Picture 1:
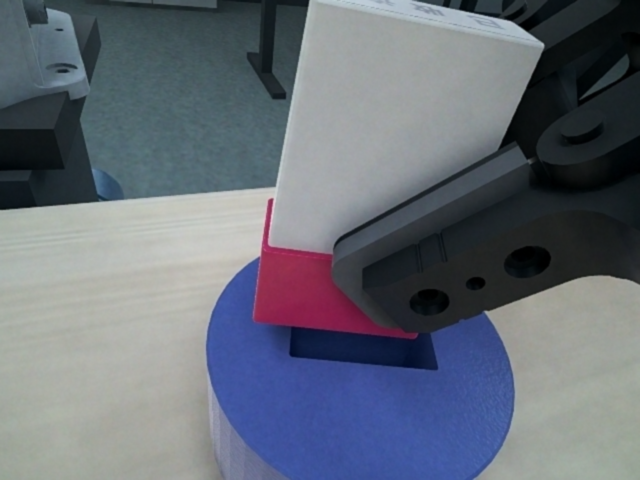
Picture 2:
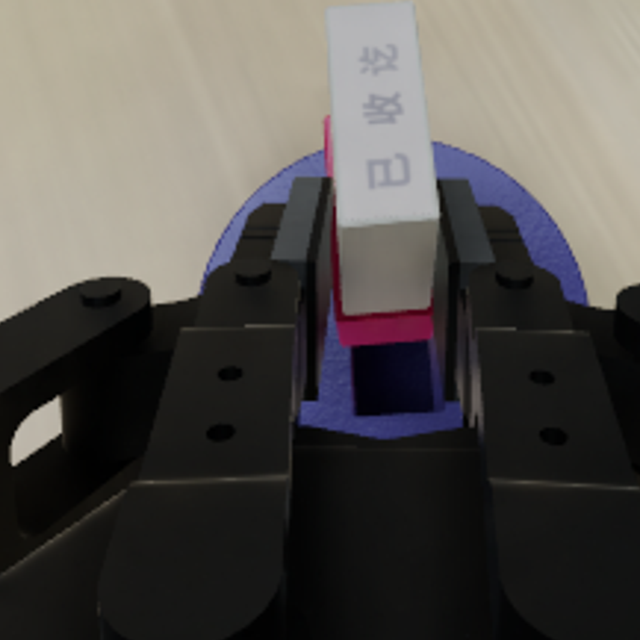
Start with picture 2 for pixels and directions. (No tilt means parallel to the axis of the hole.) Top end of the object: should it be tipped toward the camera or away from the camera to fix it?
away
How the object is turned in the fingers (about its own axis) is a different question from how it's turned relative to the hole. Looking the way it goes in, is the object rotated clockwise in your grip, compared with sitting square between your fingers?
No
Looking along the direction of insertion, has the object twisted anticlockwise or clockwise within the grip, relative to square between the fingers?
anticlockwise
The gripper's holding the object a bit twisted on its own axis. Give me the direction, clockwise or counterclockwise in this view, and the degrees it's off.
Counterclockwise, 5°
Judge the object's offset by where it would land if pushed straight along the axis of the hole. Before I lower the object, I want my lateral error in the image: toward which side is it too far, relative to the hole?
The left.
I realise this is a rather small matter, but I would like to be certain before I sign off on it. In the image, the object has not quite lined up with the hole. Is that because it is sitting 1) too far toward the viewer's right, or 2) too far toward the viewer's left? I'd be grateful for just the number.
2
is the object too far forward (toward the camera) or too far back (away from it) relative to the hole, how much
too far back, 10.0 mm
